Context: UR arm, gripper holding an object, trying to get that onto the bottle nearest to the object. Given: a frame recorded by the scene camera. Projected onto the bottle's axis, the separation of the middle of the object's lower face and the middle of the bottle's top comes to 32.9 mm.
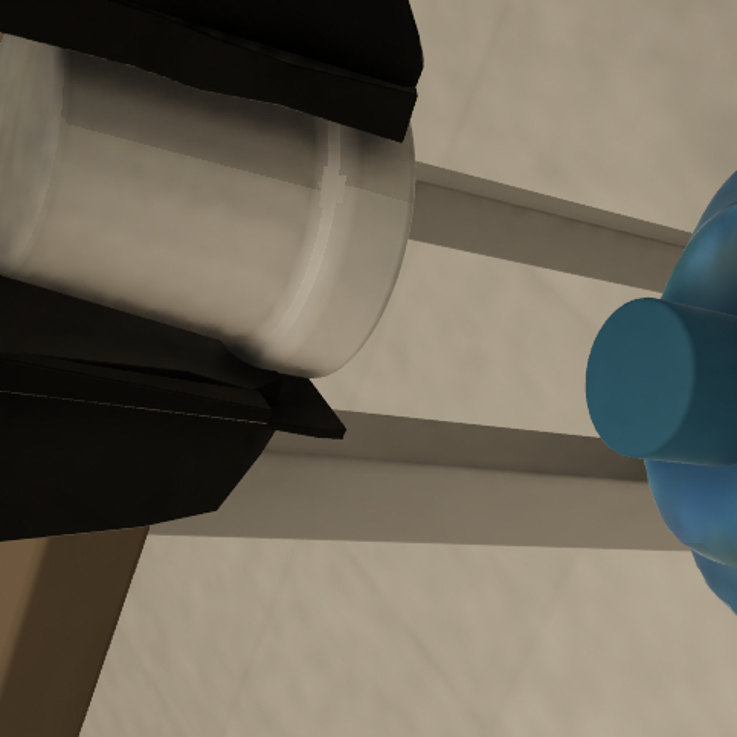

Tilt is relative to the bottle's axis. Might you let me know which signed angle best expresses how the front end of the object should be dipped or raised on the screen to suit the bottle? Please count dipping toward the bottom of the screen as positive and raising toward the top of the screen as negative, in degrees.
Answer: -3°
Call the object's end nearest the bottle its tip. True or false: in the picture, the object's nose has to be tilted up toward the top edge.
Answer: True
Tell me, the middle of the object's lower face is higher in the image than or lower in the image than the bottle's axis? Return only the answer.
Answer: higher
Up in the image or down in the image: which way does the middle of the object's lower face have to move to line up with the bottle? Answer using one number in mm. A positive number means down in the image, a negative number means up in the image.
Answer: 8.4
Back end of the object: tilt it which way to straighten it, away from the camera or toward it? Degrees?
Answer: Toward the camera, 7°
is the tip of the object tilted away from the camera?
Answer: no
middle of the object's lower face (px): (338, 223)
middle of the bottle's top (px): (635, 377)
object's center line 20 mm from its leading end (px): (72, 151)
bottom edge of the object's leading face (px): (310, 378)
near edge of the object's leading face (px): (413, 231)
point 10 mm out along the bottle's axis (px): (555, 365)
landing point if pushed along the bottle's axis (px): (641, 287)
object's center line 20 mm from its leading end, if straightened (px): (82, 168)
